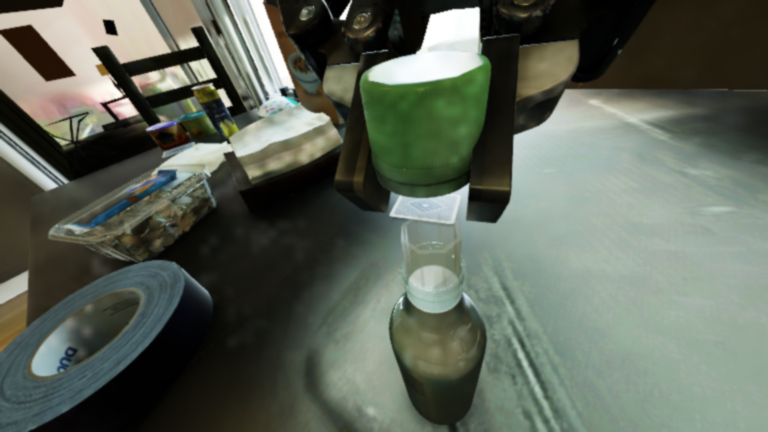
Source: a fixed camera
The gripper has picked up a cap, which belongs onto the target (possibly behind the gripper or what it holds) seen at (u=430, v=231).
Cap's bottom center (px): (424, 167)
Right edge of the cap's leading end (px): (476, 163)
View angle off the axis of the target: 46°
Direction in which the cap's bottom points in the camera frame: [0.14, 0.72, 0.68]
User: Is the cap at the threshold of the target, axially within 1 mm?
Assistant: No
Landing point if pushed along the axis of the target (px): (429, 239)
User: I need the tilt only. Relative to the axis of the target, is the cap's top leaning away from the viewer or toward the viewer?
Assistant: Toward
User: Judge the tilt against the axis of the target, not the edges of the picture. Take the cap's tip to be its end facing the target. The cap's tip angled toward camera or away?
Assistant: away
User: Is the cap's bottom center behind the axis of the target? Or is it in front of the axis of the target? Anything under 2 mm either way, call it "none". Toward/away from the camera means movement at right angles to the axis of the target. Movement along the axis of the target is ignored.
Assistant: In front
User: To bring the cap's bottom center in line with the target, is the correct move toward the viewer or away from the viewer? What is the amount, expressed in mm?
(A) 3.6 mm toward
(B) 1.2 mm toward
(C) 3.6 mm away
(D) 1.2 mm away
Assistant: C
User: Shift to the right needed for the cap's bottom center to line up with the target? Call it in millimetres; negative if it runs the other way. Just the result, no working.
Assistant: 0.4
